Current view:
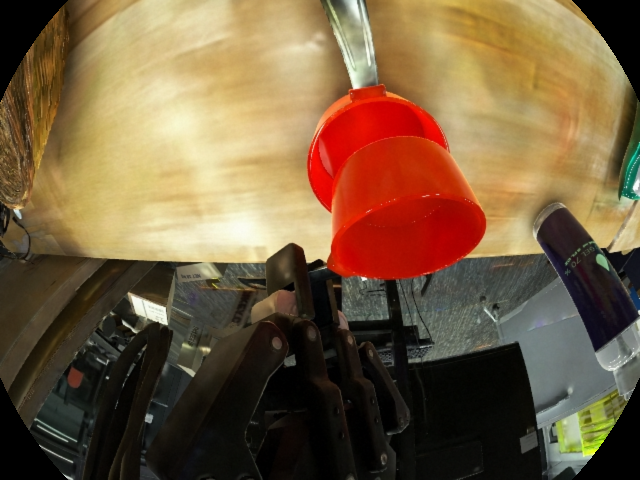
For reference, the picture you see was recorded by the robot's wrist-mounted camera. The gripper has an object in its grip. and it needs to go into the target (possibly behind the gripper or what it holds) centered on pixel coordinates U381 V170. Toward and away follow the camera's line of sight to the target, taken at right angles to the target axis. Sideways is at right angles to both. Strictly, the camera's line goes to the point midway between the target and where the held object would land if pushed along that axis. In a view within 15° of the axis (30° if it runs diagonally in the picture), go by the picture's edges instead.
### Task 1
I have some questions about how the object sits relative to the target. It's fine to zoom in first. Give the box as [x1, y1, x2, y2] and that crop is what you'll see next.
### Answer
[200, 0, 490, 290]
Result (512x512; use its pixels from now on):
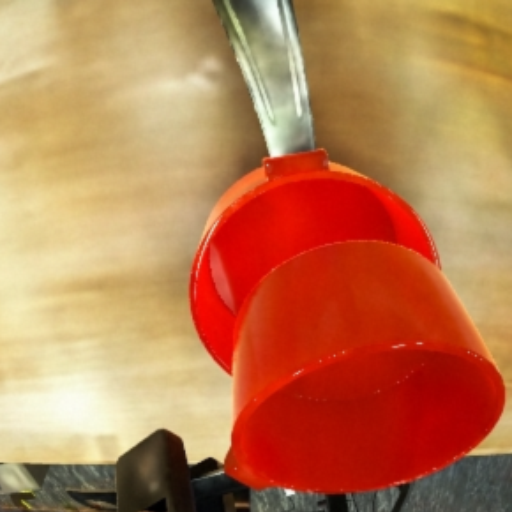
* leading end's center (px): [347, 331]
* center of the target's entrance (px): [320, 301]
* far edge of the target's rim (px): [355, 390]
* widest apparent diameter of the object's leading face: 221 px
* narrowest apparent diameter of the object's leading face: 155 px
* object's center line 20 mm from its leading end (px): [362, 393]
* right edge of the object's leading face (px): [452, 301]
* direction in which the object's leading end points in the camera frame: [0.00, -0.85, 0.53]
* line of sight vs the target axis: 28 degrees
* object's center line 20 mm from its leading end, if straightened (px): [365, 377]
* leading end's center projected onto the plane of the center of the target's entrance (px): [338, 312]

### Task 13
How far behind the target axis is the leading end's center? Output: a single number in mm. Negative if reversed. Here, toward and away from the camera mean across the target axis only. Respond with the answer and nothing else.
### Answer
5

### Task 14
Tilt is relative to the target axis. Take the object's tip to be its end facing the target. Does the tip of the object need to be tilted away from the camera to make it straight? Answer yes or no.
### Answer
yes

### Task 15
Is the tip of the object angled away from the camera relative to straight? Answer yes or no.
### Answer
no

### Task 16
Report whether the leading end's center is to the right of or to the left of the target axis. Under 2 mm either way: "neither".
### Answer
right
